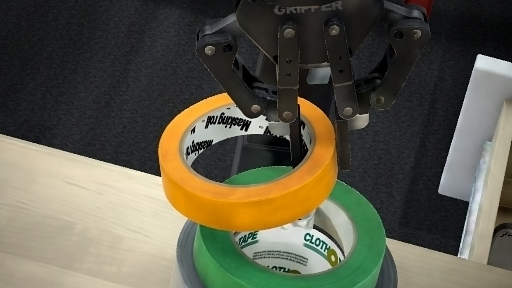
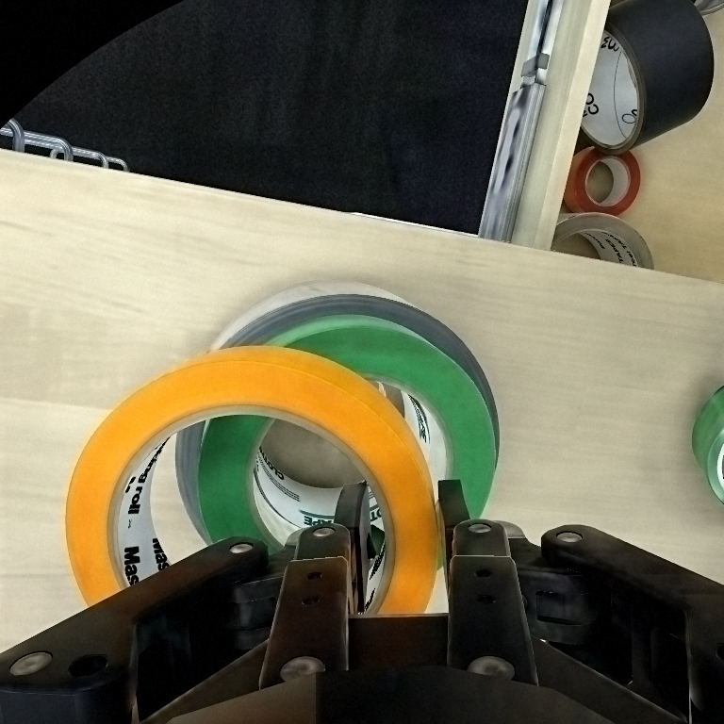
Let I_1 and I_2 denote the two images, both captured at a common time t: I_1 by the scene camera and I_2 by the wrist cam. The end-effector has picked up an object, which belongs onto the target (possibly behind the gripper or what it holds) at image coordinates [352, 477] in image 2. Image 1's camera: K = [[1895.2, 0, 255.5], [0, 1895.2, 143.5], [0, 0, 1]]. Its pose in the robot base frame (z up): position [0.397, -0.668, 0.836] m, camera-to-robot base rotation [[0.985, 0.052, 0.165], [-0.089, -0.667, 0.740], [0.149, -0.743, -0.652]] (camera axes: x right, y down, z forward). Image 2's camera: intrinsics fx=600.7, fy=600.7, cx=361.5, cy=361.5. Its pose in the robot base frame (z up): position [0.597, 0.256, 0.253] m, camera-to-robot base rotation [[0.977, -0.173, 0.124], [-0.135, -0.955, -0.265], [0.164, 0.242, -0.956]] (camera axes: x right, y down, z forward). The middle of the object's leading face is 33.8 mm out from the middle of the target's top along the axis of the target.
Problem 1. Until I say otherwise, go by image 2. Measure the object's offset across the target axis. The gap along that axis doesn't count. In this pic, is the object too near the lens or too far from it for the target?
Too near
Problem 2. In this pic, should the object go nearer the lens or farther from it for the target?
Farther
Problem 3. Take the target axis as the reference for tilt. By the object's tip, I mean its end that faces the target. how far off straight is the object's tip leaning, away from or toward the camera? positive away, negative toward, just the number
+4°
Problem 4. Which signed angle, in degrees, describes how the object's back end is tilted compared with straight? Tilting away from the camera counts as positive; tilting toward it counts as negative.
-4°
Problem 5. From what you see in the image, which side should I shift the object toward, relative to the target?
The right
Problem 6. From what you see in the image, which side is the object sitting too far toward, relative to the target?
The left
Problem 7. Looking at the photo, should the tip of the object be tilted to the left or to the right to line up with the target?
To the left.
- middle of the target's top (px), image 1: (293, 229)
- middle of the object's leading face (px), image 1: (250, 173)
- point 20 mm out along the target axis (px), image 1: (298, 206)
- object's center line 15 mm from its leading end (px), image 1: (248, 154)
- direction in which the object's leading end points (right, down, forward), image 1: [0.08, 0.78, 0.62]
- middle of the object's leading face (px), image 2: (267, 509)
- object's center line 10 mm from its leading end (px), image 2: (260, 524)
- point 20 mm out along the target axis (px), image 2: (361, 501)
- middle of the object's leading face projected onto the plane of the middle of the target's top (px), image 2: (266, 465)
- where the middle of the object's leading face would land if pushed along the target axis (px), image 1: (241, 214)
